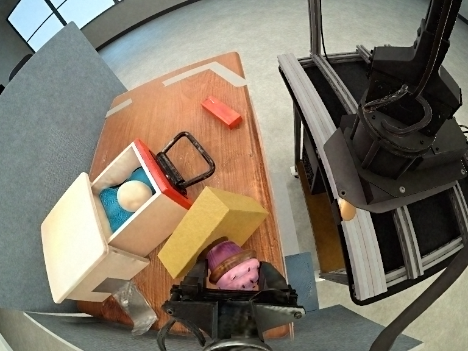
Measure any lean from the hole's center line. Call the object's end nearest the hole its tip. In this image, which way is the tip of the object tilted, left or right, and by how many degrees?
Right, 8 degrees
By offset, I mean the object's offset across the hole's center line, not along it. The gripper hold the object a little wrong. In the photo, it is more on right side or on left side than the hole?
Right side
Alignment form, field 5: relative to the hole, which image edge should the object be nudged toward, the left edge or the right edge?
Left edge
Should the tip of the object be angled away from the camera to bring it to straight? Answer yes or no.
no
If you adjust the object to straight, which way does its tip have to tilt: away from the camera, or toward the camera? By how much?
Toward the camera, 3 degrees
